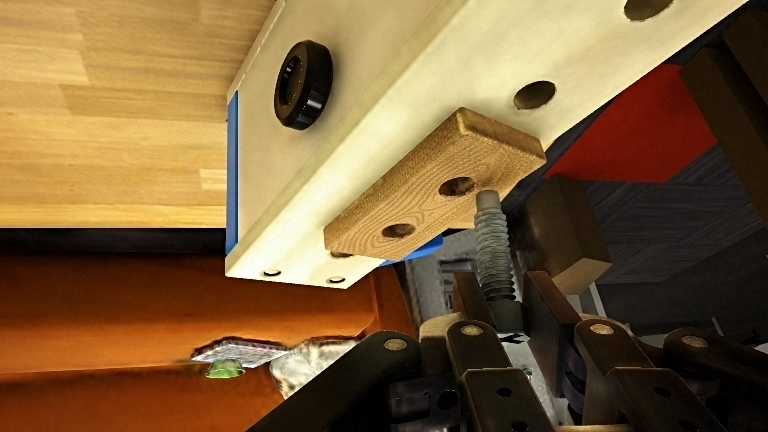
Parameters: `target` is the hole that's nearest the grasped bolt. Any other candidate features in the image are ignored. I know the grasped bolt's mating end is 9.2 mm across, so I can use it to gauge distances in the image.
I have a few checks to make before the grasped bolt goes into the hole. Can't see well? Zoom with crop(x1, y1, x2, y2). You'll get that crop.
crop(400, 120, 540, 260)
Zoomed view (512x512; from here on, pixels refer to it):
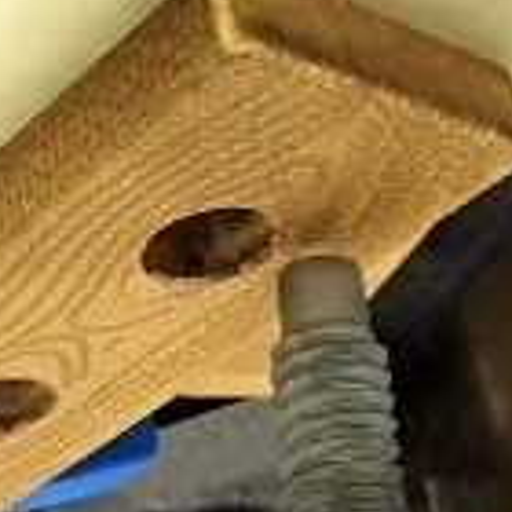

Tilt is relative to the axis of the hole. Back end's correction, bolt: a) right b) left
a

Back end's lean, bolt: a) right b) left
b

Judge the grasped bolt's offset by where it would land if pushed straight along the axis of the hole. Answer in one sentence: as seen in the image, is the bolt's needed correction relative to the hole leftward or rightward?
Its needed correction is leftward.

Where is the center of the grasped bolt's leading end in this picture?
(319, 273)

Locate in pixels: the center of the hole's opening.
(209, 247)

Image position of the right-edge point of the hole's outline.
(275, 230)

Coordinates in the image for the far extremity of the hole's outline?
(219, 277)

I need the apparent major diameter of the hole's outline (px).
134

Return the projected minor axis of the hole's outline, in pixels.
65

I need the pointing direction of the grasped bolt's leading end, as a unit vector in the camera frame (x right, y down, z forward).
[0.00, -0.89, 0.46]

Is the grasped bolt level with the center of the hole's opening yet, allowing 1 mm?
no

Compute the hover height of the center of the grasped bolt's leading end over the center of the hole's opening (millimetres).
4.4

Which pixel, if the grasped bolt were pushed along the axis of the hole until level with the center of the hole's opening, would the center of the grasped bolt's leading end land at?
(308, 235)

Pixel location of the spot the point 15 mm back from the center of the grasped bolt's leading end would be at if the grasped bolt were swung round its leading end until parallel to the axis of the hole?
(355, 408)

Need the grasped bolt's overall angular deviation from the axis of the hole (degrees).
7.9
